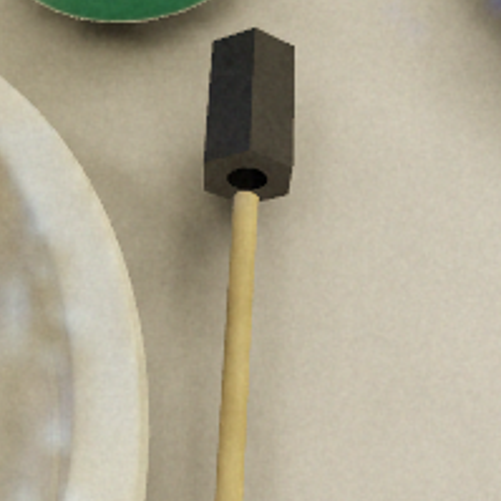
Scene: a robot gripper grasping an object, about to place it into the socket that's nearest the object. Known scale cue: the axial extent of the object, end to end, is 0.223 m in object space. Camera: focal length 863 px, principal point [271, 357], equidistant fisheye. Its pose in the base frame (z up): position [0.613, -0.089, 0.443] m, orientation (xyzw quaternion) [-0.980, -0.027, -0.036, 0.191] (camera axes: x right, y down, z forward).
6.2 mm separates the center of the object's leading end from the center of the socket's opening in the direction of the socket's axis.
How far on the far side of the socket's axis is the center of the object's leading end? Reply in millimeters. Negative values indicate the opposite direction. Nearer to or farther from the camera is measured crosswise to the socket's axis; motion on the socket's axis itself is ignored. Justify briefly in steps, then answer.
Leading end at [246, 196], socket at [247, 179]
Gap along the axis ≈ 6.2 mm
Pushed straight in, it lands at [247, 168]
Its miss has a component of 10.3 px nearer to the camera
Scale that way ≈ 2.96 px/mm
Offset = 10.3 / 2.96 = 3.5 mm
Final answer: -3.5

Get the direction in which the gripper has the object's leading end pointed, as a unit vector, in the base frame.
[0.00, 1.00, 0.00]

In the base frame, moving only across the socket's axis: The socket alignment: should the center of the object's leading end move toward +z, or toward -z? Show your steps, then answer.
Move to the right ≈ 0.1 mm, along [1.00, 0.02, 0.03]
Move further from the camera ≈ 3.5 mm, along [0.03, 0.00, -1.00]
z: 0.1 × 0.03 + 3.5 × -1.0 = -3.5 mm
Final answer: -z

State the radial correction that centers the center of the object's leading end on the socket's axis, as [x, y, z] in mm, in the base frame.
[0.2, 0.0, -3.5]

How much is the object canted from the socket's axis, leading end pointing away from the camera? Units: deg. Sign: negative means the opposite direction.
0

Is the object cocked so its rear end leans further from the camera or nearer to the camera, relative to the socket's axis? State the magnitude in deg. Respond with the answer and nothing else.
0°
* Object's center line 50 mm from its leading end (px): [230, 461]
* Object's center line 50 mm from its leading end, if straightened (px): [236, 462]
